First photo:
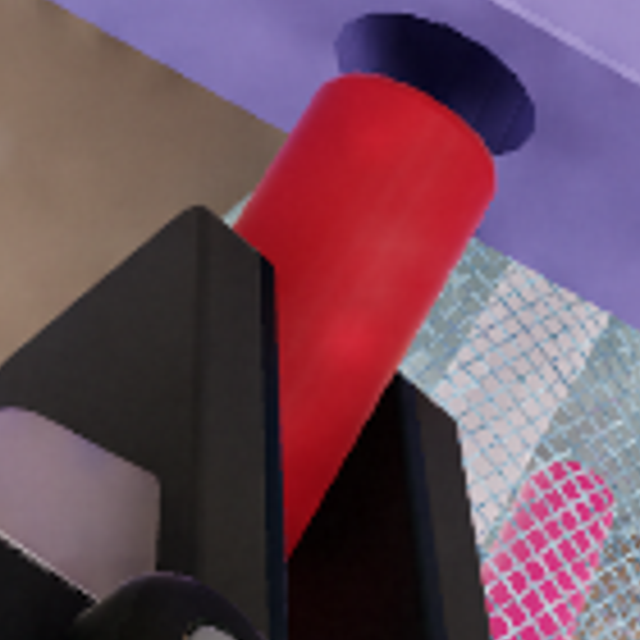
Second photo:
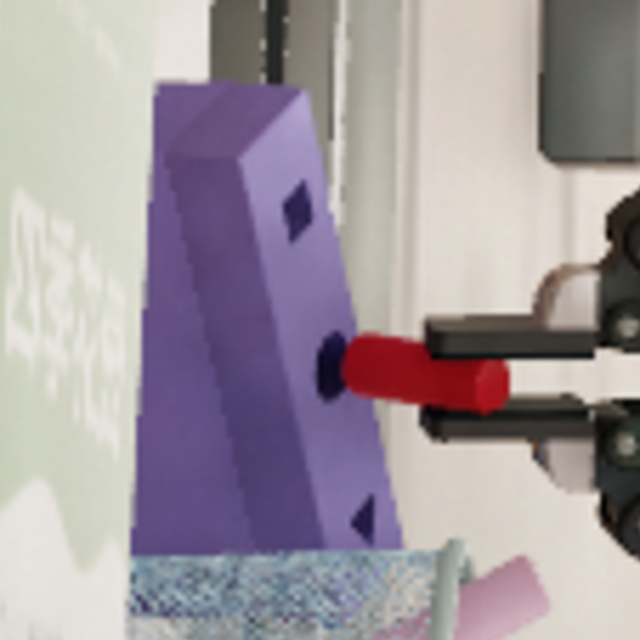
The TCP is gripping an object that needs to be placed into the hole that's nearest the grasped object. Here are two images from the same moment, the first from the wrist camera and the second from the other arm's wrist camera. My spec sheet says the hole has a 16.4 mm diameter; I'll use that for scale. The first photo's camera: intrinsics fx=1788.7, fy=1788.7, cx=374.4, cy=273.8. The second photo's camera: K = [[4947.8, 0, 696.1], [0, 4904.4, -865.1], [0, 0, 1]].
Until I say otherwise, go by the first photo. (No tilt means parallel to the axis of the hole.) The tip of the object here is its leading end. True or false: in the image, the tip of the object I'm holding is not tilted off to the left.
True
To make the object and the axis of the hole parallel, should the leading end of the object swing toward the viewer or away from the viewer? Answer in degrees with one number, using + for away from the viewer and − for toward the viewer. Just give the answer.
5
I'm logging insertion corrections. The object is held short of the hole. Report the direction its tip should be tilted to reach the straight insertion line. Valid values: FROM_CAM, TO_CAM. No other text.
FROM_CAM
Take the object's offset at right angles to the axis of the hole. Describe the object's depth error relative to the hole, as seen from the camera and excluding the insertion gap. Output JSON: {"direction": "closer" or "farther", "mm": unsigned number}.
{"direction": "closer", "mm": 2.4}
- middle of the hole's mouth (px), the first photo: (433, 87)
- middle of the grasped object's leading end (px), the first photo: (413, 130)
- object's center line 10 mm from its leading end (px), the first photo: (348, 239)
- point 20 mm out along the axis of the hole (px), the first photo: (323, 300)
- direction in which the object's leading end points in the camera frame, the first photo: [0.47, -0.81, 0.35]
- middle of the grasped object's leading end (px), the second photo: (357, 363)
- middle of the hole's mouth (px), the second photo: (332, 367)
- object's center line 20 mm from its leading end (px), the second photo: (426, 373)
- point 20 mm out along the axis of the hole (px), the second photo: (406, 376)
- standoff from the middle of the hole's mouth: 5.6 mm
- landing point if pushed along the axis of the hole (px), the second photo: (337, 361)
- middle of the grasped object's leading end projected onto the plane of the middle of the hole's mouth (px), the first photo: (443, 72)
